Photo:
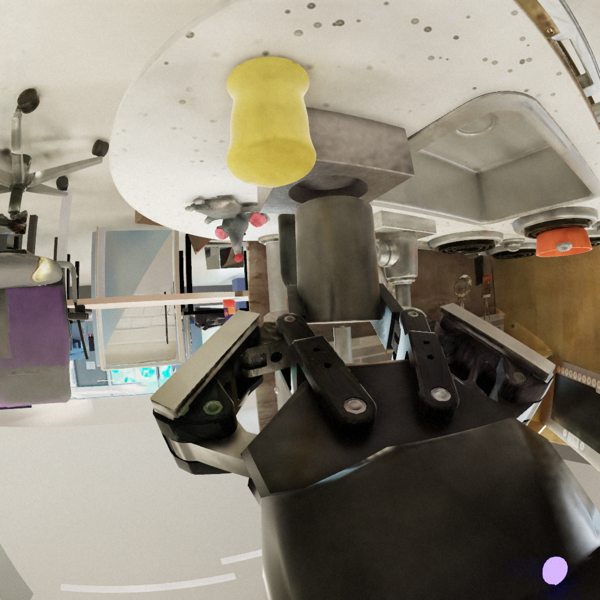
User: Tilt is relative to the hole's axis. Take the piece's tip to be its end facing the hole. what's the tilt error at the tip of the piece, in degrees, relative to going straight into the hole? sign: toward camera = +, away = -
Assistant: -5°

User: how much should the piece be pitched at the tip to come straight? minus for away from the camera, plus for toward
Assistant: +5°

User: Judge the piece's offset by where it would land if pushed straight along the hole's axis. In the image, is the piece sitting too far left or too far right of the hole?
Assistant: Right
